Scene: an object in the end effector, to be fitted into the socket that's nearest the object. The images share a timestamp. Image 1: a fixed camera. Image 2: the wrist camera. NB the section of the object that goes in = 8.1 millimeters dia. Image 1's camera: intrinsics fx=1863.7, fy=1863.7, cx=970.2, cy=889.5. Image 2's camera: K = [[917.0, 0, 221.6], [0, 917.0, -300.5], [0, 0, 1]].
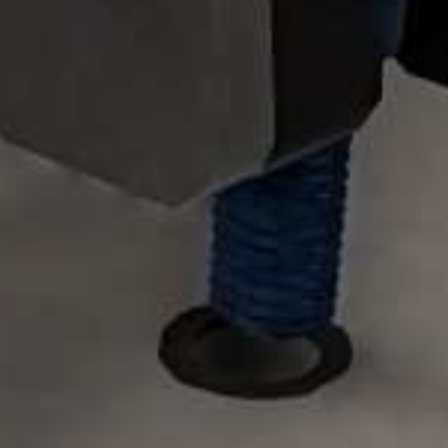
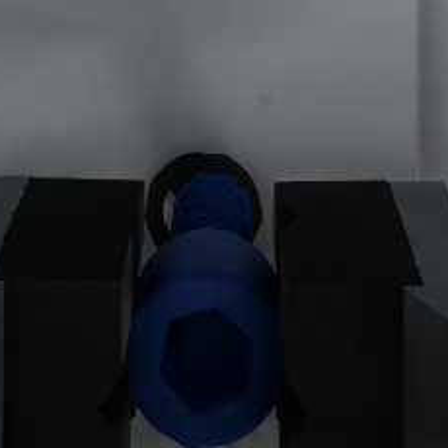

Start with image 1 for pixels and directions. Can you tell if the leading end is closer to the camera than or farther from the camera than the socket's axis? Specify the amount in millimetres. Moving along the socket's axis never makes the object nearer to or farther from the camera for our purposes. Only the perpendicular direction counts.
Closer, 2.1 mm
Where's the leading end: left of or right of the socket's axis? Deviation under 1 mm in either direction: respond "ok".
Right
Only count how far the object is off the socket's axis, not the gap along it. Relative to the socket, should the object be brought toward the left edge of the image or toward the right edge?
It should be brought toward the left edge.
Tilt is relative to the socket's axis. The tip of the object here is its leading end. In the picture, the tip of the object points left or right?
left
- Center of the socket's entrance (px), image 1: (255, 347)
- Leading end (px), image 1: (272, 308)
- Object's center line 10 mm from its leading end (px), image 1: (281, 174)
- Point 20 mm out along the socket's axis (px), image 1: (234, 70)
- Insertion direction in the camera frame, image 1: [-0.21, 0.67, 0.71]
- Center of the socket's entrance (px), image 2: (203, 210)
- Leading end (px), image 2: (212, 208)
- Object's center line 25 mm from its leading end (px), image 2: (205, 337)
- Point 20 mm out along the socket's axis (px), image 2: (210, 324)
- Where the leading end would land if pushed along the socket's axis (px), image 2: (210, 188)
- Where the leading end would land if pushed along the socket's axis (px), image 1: (276, 365)
